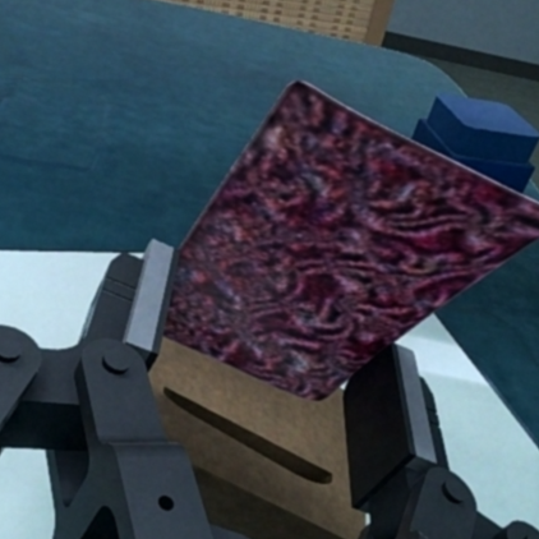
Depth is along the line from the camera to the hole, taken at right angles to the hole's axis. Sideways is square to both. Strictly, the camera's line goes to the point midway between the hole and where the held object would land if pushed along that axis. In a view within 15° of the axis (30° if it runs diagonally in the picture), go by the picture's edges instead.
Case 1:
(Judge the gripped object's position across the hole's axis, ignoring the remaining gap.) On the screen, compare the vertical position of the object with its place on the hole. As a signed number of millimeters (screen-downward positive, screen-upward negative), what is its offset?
-20.3 mm
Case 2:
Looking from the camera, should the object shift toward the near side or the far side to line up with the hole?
Far side
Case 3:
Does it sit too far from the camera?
No.
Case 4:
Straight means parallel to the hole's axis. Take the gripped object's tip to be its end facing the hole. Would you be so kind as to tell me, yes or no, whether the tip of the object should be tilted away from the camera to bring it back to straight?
No
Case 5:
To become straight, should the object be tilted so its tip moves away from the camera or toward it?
It should be tilted so its tip moves toward the camera.
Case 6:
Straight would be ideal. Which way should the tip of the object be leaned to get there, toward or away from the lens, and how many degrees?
Toward the lens, 13°
